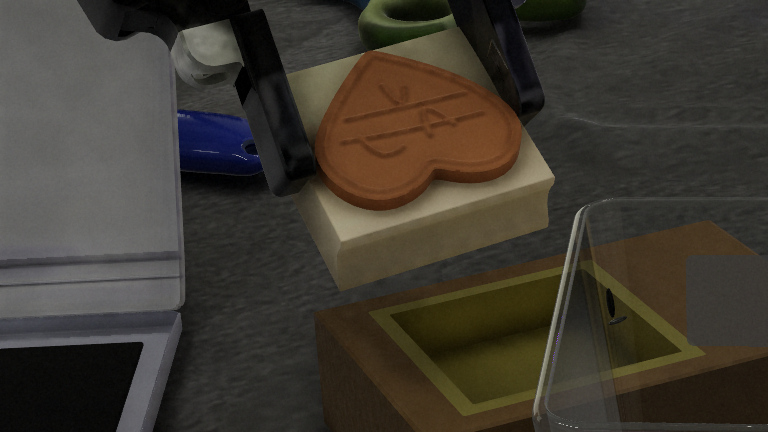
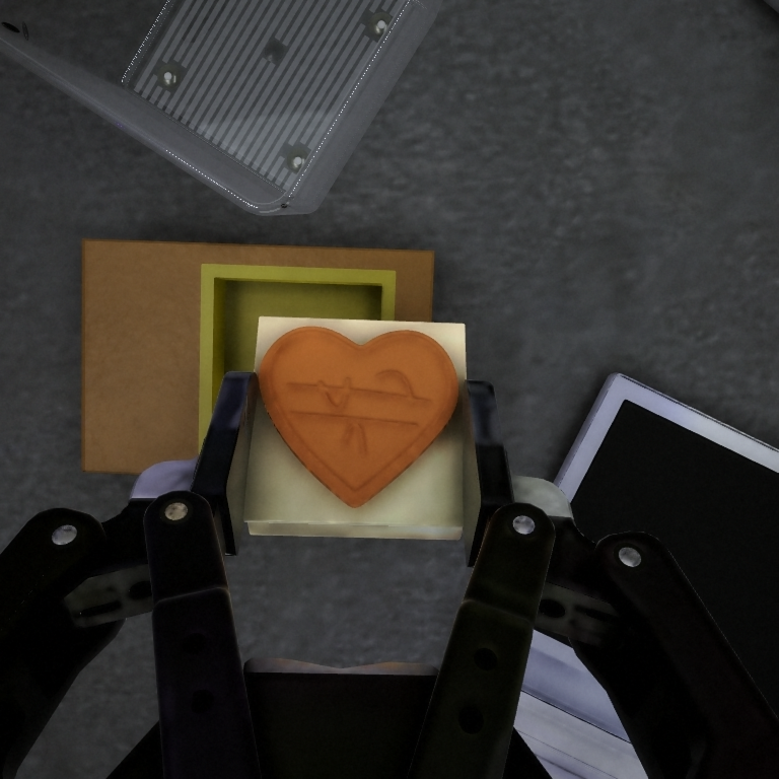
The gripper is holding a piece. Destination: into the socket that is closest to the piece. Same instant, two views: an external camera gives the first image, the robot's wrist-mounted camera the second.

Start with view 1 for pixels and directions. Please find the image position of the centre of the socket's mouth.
(531, 332)
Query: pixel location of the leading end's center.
(401, 179)
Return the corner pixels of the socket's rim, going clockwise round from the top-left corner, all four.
(389, 314), (583, 268), (682, 351), (473, 404)
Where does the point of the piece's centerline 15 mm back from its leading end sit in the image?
(403, 136)
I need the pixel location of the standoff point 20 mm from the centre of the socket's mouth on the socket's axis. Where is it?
(527, 255)
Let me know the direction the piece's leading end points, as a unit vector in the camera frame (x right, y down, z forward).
[-0.03, 0.64, 0.77]
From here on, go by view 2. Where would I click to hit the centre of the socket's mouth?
(295, 364)
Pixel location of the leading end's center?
(358, 438)
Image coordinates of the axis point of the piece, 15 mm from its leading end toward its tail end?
(359, 419)
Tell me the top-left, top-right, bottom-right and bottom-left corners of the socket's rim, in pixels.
(214, 277), (382, 283), (376, 450), (211, 442)
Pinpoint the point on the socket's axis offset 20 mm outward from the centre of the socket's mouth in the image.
(283, 367)
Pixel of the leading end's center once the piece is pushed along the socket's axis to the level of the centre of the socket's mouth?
(369, 419)
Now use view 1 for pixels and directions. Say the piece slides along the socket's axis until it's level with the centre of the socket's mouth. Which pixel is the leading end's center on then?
(412, 327)
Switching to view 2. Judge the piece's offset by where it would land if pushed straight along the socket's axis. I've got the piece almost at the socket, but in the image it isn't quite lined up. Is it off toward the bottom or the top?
bottom
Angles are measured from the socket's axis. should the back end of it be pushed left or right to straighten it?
left
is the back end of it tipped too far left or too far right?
right
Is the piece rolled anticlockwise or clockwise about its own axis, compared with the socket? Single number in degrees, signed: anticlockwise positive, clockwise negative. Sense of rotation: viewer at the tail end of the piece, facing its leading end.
1
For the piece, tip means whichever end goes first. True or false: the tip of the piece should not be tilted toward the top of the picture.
False
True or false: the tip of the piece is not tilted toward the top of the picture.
True
